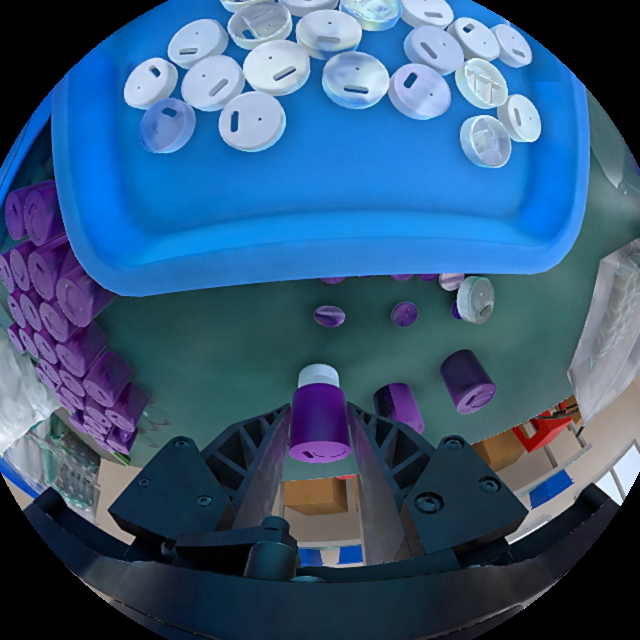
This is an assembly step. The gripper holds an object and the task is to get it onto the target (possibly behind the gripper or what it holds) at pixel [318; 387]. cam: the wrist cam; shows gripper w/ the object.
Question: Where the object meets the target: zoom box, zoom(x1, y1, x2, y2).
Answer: zoom(240, 310, 390, 460)
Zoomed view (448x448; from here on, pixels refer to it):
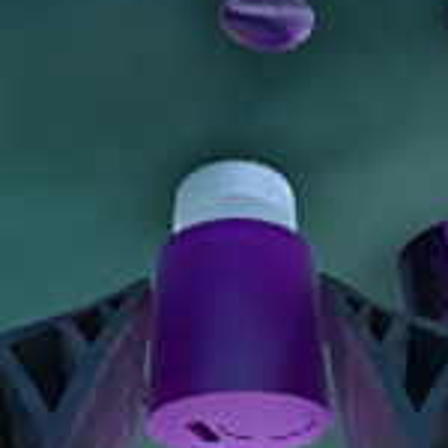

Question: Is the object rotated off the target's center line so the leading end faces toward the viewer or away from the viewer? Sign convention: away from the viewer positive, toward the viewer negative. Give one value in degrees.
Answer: -4

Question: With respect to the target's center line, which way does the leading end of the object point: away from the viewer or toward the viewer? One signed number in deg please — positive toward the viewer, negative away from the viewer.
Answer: 4

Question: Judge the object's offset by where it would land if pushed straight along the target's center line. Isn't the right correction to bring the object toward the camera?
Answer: No

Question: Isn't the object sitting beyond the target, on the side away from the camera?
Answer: No
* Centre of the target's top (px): (235, 232)
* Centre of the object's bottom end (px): (234, 265)
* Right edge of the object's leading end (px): (314, 262)
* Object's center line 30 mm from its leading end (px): (239, 427)
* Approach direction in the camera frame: [-0.03, -0.55, 0.83]
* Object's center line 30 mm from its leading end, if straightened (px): (239, 422)
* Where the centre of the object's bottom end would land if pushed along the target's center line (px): (233, 214)
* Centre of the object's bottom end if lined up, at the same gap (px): (237, 282)
